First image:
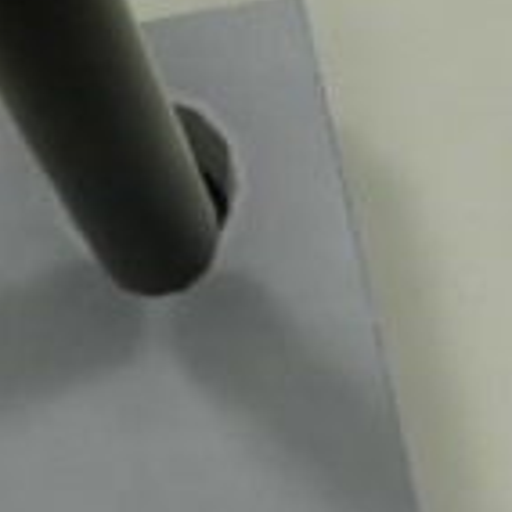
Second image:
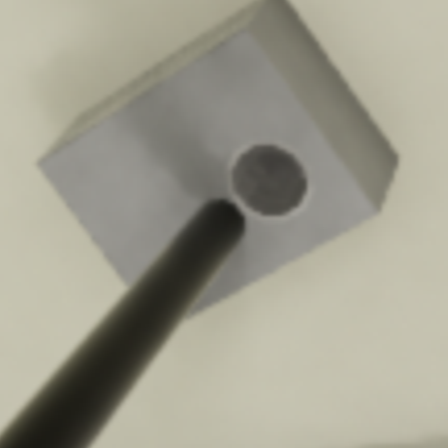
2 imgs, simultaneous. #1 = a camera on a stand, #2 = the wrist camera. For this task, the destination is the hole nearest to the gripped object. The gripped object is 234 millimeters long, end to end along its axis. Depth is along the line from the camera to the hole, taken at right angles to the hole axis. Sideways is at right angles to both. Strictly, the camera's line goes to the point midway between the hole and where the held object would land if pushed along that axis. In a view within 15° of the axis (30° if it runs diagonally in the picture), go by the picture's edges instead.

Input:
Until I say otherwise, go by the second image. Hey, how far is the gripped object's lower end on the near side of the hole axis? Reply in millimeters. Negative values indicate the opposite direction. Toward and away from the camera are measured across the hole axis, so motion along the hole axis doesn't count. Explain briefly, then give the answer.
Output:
The second image: leading end at (220, 224), hole at (269, 180)
The first image: leading end at (157, 236), hole at (148, 181)
Let g be the gap along the axis, d the offset away from the second image's camera, and s the offset to the right in the second image
s ≈ -3.5 mm
In the second image it looks 10.2 mm out along the axis: 0.45 g + 0.9 d + 0.01 s = 10.2
In the first image it looks -3.8 mm out along the axis: 0.24 g - 0.82 d + 0.52 s = -3.8
Solving: g = 11.3 mm, d = 5.7 mm
Answer: -5.7
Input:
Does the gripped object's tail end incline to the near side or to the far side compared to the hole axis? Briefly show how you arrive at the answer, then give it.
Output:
If it were straight, the gripped object would be seen about 29° from end-on
It's seen about 20° from end-on
Its tail end leans 29 - 20 = 9° to the near side, so its leading end points to the far side
Answer: near side
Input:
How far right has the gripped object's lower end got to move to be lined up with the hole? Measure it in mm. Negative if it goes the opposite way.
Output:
+3.5
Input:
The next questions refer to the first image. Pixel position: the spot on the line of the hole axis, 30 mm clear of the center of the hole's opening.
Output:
(136, 61)
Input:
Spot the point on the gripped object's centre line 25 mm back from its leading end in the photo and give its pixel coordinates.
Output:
(87, 100)
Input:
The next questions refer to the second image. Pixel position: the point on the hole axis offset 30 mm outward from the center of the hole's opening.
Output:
(226, 257)
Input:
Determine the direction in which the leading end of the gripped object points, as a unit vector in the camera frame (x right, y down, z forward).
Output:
[0.27, -0.17, 0.95]
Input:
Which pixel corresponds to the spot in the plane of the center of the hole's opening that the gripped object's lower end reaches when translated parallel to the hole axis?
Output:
(236, 197)
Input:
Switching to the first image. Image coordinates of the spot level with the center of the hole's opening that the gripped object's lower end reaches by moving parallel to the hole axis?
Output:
(160, 269)
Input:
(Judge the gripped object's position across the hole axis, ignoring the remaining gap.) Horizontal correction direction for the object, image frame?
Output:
left
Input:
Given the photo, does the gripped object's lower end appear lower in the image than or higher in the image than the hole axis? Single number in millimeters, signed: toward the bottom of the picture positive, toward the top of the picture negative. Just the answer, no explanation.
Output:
+6.7
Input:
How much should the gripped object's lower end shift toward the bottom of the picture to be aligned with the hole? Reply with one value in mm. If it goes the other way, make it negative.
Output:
-6.7
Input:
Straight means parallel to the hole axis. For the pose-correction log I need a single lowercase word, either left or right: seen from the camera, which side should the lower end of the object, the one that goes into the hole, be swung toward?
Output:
left
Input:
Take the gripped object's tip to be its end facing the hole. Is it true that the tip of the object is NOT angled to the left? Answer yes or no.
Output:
yes
